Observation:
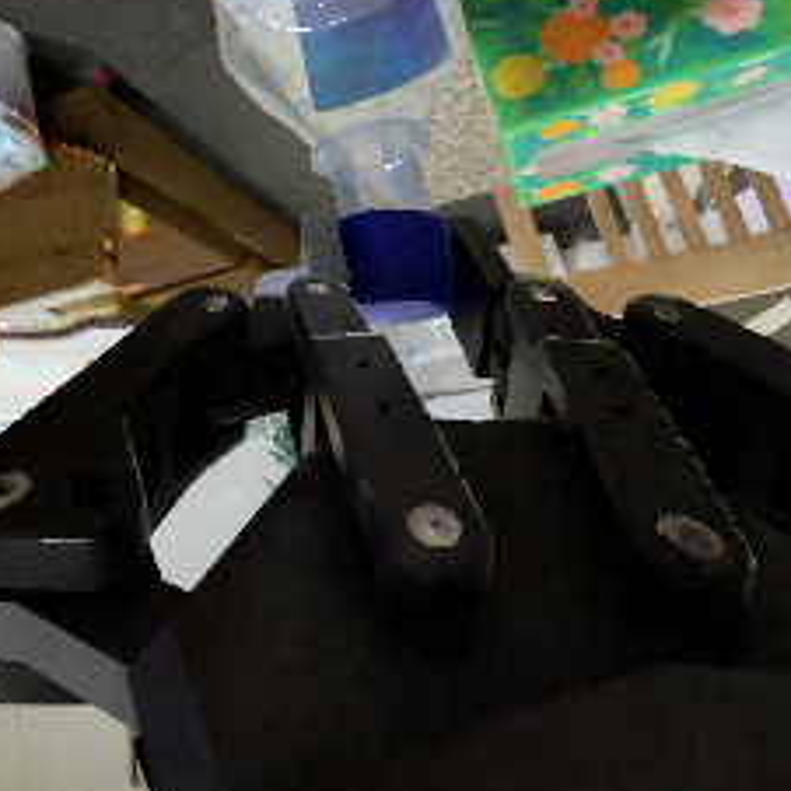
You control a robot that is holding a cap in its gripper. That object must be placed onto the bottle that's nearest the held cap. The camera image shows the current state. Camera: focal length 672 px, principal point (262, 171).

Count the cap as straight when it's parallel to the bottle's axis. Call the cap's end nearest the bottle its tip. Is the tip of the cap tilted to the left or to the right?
The tip is tilted to the right.

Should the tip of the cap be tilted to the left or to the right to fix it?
The tip should be tilted to the left.
